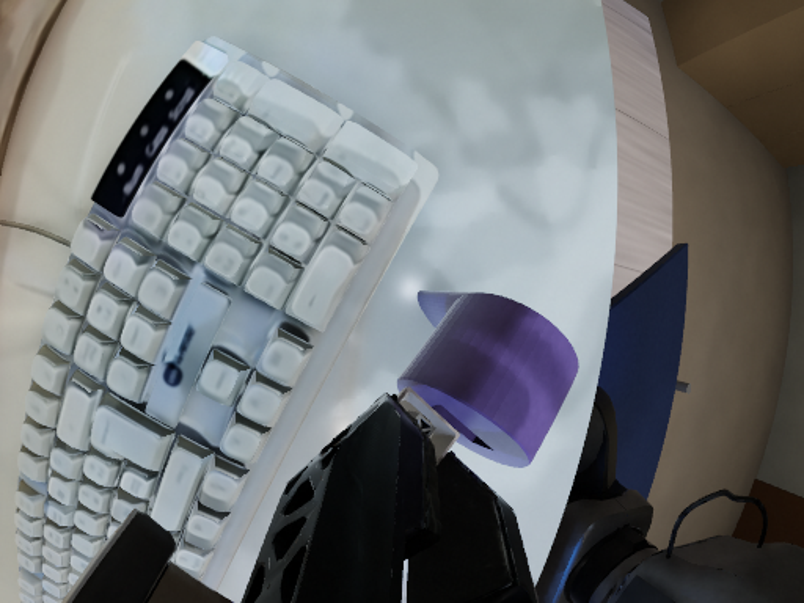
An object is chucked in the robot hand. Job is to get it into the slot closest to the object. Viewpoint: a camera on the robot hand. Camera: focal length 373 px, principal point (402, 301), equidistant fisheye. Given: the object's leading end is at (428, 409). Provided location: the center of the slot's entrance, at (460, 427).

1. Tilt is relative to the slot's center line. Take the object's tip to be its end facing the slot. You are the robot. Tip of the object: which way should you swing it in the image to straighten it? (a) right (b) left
b

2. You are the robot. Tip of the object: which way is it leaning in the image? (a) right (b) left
a

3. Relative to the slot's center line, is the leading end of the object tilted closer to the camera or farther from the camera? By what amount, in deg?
1° farther

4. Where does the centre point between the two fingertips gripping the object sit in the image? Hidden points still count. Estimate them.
(417, 430)

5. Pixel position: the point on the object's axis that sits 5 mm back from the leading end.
(418, 422)

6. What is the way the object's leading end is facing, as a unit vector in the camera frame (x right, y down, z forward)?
[0.61, -0.69, 0.40]

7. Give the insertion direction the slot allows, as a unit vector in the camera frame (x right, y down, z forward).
[0.58, -0.71, 0.40]

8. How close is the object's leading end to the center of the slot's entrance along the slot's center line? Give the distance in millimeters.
0.6 mm

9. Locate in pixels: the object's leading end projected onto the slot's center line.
(459, 429)

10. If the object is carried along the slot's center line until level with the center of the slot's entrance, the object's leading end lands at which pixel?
(429, 408)
